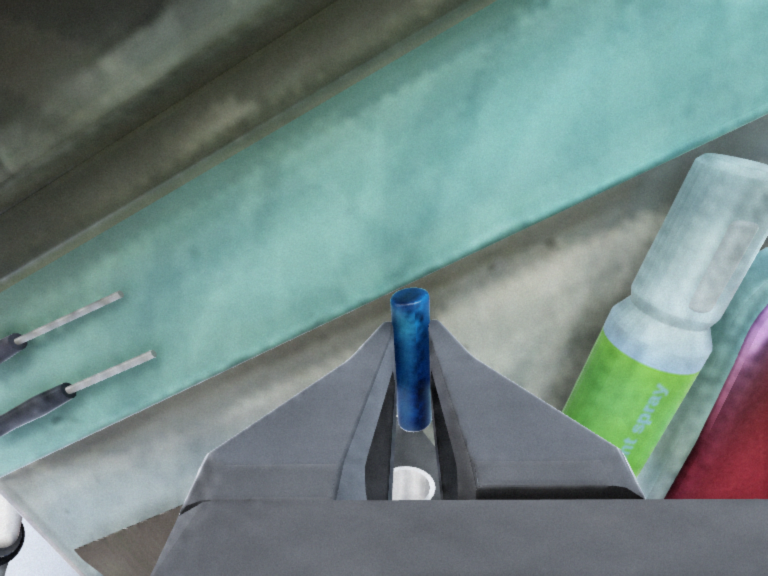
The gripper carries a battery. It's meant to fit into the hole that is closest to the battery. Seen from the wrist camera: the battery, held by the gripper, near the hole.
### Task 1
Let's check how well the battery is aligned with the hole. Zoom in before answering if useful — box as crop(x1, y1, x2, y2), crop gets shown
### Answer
crop(280, 260, 570, 550)
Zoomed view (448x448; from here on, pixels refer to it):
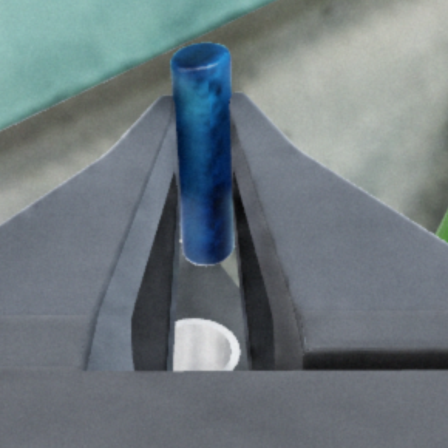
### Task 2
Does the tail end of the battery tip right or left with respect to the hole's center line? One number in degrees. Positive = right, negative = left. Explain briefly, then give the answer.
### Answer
Leading end at [208, 250]
30 mm back along its center line: [201, 118]
If it were straight, that would be at [210, 110]
The difference has a component of 8.8 px left
At about 5.57 px/mm, that's 8.8 / 5.57 = 1.6 mm
Its tail end leans asin(1.6 / 30) = 3° that way, so its leading end points right
Final answer: -3
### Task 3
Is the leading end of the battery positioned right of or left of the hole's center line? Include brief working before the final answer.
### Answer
Leading end at [208, 250], hole at [192, 351]
Gap along the axis ≈ 22.6 mm
Pushed straight in, it lands at [207, 342]
Its miss has a component of 15.4 px right
Scale that way ≈ 4.89 px/mm
Offset = 15.4 / 4.89 = 3.1 mm
Final answer: right
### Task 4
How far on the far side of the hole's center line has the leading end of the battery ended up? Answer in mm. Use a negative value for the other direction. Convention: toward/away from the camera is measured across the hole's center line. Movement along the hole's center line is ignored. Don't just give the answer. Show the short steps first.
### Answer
Leading end at [208, 250], hole at [192, 351]
Gap along the axis ≈ 22.6 mm
Pushed straight in, it lands at [207, 342]
Its miss has a component of 9.2 px away from the camera
Scale that way ≈ 3.59 px/mm
Offset = 9.2 / 3.59 = 2.6 mm
Final answer: 2.6
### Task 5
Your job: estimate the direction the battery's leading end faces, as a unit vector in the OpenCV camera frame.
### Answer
[0.07, 0.90, 0.42]
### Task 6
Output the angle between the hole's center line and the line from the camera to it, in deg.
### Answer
47
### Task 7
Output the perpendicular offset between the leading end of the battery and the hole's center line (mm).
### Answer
4.1
